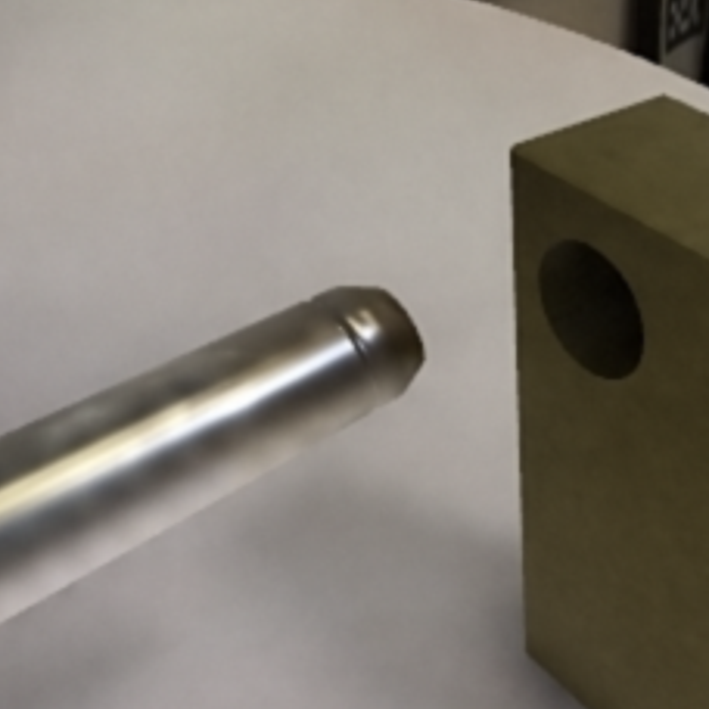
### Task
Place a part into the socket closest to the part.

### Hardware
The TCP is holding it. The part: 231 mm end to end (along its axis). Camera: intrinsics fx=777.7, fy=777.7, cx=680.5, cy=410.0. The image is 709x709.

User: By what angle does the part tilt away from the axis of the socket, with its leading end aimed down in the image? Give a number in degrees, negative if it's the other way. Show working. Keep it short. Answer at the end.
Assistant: Leading end at [406, 325]
20 mm back along its center line: [175, 428]
If it were straight, that would be at [178, 432]
The difference has a component of 5.3 px up in the image
At about 13.93 px/mm, that's 5.3 / 13.93 = 0.4 mm
Its back end leans asin(0.4 / 20) = 1° that way, so its leading end points down in the image
Answer: 1
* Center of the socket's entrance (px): [589, 312]
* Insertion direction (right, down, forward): [0.63, -0.47, 0.61]
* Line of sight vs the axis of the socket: 54°
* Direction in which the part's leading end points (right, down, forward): [0.65, -0.45, 0.61]
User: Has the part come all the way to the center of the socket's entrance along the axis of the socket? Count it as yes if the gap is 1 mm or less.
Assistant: No
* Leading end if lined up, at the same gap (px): [451, 388]
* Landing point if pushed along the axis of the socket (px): [551, 256]
